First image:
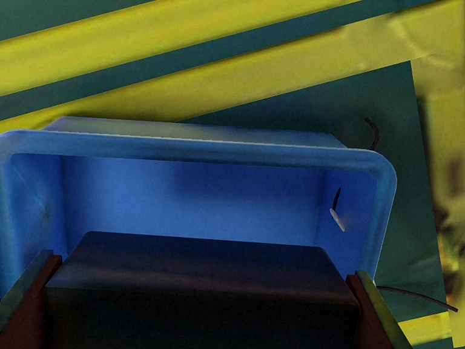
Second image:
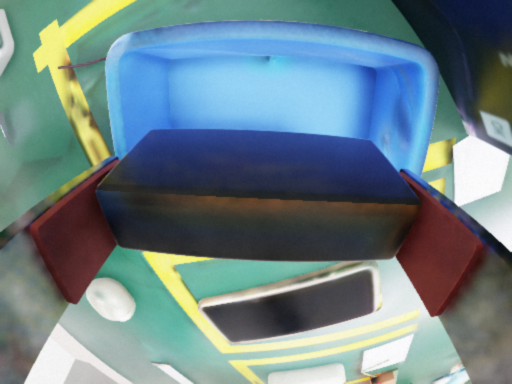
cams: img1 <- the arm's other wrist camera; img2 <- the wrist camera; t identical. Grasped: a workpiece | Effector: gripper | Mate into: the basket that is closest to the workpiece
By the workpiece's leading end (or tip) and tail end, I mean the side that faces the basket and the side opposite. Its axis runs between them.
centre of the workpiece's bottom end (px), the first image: (205, 266)
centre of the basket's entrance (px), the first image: (192, 264)
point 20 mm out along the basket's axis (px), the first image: (191, 298)
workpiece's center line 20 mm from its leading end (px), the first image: (204, 293)
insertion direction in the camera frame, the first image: [-0.07, -0.38, 0.92]
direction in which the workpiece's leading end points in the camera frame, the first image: [-0.05, -0.24, 0.97]
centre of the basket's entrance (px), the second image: (272, 143)
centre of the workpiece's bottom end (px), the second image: (260, 156)
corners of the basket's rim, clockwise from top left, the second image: (115, 49), (431, 63), (393, 233), (139, 222)
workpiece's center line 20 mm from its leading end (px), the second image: (259, 185)
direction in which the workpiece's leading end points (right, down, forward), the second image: [0.03, -0.58, 0.81]
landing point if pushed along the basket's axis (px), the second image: (260, 152)
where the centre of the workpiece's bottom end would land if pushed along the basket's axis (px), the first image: (205, 257)

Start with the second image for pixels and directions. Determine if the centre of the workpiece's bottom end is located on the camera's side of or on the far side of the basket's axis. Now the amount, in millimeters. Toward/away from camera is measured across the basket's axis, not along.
3.7 mm to the far side

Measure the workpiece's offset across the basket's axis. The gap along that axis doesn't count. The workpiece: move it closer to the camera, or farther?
Closer

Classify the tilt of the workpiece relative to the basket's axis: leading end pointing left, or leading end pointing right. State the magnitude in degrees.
1 degree left

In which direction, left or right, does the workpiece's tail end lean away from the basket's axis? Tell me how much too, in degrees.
1 degree right

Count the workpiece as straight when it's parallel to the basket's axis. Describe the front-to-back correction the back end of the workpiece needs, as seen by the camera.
Leaning toward the camera

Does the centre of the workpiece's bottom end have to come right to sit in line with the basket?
yes

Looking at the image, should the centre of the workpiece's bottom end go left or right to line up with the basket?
right

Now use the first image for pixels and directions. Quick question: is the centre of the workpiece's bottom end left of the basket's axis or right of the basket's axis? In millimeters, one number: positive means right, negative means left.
4.7

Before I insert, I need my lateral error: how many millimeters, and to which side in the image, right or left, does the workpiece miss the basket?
4.7 mm, right
